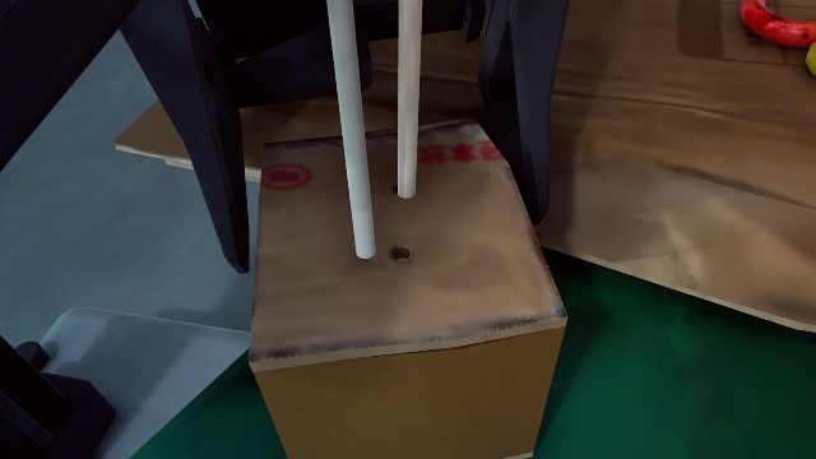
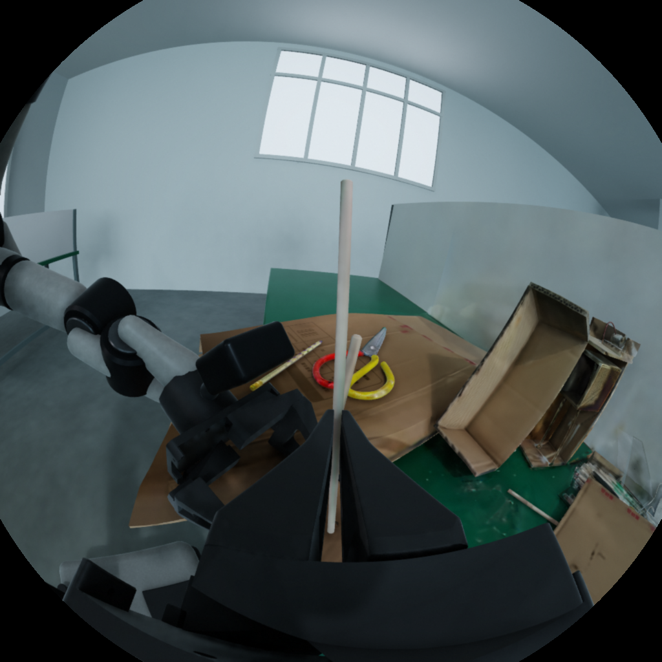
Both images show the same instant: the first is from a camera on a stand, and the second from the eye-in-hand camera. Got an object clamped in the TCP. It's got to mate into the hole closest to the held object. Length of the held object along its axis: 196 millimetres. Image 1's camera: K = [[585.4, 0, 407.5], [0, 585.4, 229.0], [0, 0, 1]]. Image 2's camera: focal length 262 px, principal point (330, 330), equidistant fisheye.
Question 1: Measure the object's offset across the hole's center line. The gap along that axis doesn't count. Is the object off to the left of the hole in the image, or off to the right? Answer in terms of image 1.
It's off to the left.

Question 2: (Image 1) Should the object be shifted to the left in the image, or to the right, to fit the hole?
It should be shifted to the right.

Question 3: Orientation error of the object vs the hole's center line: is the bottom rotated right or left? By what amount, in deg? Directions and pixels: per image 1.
2° left

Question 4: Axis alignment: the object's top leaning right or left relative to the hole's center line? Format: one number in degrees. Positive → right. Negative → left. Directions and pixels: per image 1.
2

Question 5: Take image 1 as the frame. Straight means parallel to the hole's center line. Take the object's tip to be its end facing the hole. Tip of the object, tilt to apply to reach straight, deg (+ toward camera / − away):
-9°

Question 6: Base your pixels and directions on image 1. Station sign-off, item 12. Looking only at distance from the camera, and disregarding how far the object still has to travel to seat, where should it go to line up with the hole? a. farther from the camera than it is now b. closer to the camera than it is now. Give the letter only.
a

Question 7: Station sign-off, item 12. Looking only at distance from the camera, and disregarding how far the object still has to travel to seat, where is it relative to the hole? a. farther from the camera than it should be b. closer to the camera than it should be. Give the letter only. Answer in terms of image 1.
b
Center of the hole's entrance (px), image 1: (401, 254)
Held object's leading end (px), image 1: (366, 254)
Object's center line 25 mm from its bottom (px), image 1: (356, 166)
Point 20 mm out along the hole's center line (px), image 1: (395, 196)
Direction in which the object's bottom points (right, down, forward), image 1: [0.04, 0.79, 0.62]
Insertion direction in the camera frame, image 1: [0.06, 0.68, 0.73]
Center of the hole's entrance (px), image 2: (335, 523)
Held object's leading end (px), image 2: (330, 531)
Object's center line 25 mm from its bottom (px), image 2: (332, 512)
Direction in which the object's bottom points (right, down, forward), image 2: [-0.03, 0.96, 0.28]
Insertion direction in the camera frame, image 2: [-0.14, 0.91, 0.39]
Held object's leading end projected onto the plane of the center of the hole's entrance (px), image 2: (330, 532)
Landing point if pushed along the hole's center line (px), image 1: (367, 262)
